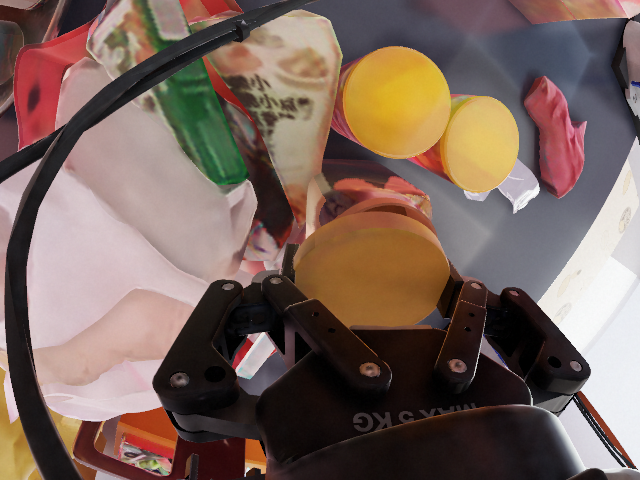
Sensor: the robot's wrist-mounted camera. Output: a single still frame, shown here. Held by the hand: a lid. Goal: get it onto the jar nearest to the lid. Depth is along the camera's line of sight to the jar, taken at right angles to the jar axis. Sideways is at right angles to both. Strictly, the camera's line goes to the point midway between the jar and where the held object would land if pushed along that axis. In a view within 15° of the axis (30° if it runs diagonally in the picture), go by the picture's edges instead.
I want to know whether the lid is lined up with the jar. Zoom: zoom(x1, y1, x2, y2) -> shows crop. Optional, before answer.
zoom(200, 120, 480, 400)
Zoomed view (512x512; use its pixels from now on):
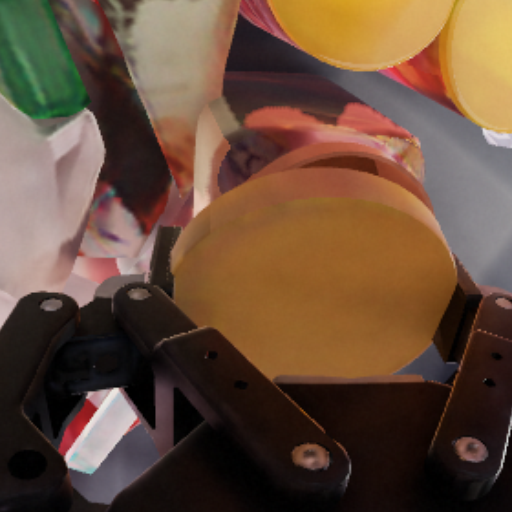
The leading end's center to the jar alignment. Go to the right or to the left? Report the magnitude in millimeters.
10.5 mm right
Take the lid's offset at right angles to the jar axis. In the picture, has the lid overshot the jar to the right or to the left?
It has overshot to the left.
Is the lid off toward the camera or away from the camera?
toward the camera
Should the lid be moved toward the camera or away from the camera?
away from the camera
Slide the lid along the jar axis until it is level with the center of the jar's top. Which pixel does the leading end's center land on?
x=290, y=250
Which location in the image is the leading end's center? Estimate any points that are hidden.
x=309, y=287
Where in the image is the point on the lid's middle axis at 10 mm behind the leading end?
x=313, y=314
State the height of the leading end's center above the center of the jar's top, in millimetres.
21.3
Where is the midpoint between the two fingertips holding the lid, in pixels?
x=299, y=249
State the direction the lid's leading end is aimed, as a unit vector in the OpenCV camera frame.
[0.01, -0.62, 0.78]
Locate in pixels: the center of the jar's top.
x=334, y=260
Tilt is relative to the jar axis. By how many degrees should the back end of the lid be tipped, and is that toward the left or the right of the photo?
14°, toward the right.
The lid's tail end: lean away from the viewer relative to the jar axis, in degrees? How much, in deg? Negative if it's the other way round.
6
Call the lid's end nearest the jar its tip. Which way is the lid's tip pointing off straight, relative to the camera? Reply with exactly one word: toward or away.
toward
